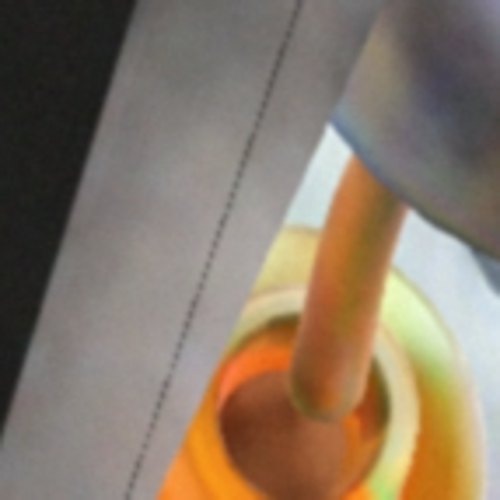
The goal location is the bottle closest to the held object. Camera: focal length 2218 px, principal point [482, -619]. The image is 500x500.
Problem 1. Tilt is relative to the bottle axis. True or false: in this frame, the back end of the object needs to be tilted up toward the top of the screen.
False
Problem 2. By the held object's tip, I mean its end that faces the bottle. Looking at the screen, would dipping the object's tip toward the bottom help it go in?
No
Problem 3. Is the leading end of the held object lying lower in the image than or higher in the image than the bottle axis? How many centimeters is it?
higher, 0.20 cm
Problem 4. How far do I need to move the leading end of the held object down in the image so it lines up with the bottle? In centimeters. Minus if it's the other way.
0.20
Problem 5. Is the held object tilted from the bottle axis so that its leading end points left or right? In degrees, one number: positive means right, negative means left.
-0.5
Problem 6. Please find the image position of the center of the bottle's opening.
[303, 408]
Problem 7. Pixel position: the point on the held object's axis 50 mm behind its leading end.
[440, 172]
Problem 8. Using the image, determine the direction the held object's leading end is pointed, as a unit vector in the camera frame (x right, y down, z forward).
[-0.22, 0.63, 0.75]
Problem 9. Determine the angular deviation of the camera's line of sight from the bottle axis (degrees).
13.2°
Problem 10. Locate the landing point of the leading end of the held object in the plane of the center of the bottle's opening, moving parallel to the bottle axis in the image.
[323, 384]
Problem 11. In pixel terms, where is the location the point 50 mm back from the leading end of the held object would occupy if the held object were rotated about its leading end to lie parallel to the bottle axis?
[433, 229]
